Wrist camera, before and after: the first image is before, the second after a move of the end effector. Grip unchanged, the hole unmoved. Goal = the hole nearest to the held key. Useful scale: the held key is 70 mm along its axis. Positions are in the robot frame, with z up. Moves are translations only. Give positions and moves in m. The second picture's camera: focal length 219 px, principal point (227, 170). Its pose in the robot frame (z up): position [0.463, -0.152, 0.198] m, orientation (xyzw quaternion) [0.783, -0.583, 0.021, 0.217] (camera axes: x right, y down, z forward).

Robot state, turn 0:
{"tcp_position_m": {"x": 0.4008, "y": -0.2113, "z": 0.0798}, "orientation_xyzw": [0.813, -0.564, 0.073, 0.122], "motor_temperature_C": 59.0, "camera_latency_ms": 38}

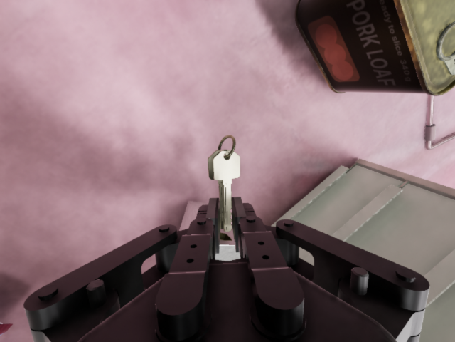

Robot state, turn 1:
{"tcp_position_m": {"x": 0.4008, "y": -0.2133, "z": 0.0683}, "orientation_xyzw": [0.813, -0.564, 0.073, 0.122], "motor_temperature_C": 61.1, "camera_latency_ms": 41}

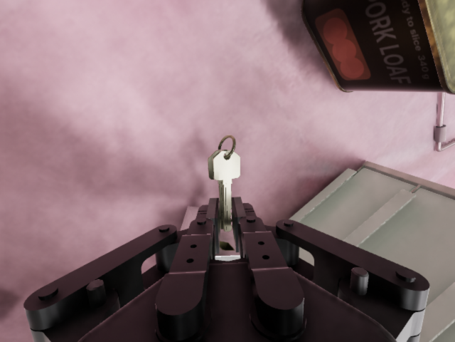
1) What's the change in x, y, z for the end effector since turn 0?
{"x": 0.0000, "y": -0.0020, "z": -0.0115}

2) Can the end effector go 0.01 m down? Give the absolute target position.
{"x": 0.4008, "y": -0.2133, "z": 0.0583}
